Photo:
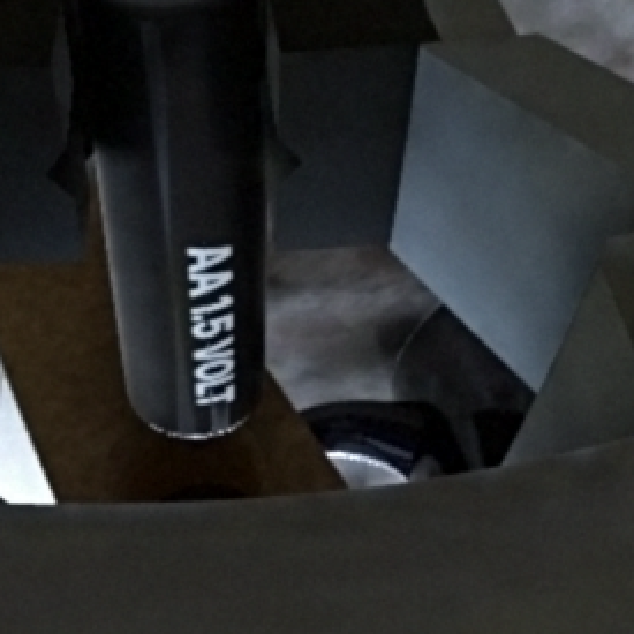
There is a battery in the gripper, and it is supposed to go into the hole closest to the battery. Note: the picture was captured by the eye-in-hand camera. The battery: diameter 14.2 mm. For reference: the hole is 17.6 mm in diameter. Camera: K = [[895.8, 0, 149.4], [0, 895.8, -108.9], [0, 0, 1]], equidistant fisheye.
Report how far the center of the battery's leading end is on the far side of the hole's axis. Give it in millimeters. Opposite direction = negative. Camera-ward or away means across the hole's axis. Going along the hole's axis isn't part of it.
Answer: 4
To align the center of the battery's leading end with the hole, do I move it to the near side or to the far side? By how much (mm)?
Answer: Near side, 4 mm
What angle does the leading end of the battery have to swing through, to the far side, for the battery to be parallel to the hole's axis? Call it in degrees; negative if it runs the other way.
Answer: 4
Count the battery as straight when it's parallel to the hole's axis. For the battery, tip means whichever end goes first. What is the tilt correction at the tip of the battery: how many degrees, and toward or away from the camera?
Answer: 4° away from the camera
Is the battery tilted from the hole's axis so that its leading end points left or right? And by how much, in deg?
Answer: Left, 6°
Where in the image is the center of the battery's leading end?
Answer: [196, 387]
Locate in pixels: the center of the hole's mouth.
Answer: [182, 471]
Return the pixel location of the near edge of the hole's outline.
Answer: [200, 539]
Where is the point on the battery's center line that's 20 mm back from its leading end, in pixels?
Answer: [187, 256]
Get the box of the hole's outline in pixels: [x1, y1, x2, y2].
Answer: [103, 406, 264, 542]
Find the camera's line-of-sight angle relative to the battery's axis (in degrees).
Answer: 37°
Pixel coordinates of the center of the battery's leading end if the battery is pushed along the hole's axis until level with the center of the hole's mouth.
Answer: [206, 431]
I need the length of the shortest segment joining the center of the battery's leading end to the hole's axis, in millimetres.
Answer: 6 mm
